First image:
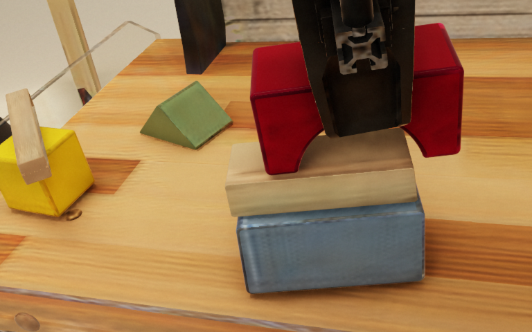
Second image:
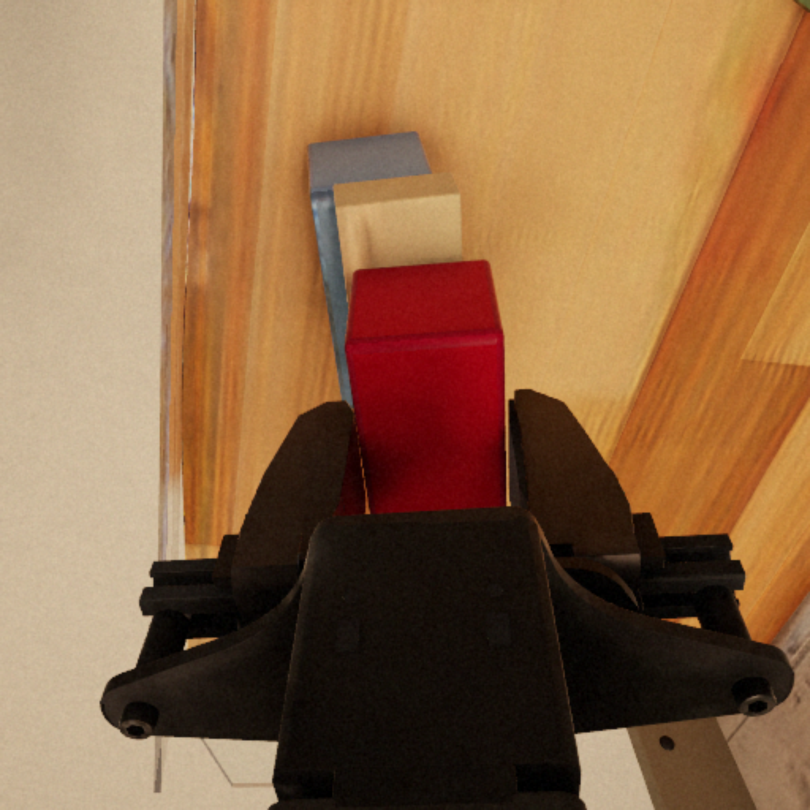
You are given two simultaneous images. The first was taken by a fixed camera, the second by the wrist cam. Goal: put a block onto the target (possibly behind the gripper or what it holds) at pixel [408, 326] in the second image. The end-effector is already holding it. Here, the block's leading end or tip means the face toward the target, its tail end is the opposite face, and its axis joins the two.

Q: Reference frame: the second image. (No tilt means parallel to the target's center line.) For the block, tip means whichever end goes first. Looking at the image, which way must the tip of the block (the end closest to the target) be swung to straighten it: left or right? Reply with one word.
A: left

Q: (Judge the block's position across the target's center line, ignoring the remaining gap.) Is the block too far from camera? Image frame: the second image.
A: Yes

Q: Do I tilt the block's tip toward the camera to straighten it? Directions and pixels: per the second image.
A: Yes.

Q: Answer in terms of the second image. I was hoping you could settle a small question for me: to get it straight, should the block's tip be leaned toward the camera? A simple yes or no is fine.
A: Yes

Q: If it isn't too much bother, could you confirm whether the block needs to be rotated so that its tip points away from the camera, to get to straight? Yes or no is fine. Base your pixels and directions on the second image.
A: No

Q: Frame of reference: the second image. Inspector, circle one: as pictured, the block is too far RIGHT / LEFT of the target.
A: Right

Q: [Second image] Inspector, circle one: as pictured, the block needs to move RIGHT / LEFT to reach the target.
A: Left

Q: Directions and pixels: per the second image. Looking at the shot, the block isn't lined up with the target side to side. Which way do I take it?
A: Left
